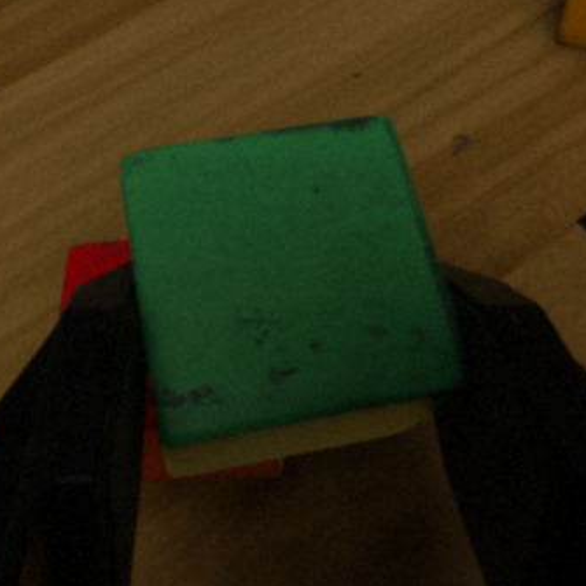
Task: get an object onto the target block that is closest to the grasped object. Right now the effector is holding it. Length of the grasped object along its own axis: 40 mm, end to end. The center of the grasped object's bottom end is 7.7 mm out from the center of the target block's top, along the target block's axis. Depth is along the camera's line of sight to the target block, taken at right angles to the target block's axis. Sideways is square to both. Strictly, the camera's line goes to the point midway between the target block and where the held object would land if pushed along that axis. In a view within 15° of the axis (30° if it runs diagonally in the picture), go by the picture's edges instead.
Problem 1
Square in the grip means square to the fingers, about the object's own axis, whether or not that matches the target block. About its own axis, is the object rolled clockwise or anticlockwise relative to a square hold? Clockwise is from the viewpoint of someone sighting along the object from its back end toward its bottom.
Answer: anticlockwise
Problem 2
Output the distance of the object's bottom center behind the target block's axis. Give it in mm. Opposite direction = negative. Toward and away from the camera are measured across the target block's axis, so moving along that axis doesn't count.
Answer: -17
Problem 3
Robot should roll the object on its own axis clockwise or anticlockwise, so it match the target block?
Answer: clockwise
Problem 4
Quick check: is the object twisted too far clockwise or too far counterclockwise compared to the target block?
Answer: counterclockwise
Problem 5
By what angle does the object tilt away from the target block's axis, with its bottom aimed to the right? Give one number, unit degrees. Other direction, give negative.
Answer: -7
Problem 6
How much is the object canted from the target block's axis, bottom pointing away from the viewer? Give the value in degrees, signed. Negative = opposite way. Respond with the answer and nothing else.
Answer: 12
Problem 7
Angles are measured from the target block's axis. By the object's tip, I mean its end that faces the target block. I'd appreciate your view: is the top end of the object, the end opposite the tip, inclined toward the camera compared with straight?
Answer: Yes
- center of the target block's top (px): [153, 324]
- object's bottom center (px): [264, 338]
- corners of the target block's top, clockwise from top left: [65, 241], [255, 225], [259, 422], [40, 434]
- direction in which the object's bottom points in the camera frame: [-0.04, 0.44, 0.90]
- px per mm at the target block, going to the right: 5.2
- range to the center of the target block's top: 15.8 cm
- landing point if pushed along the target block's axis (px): [269, 354]
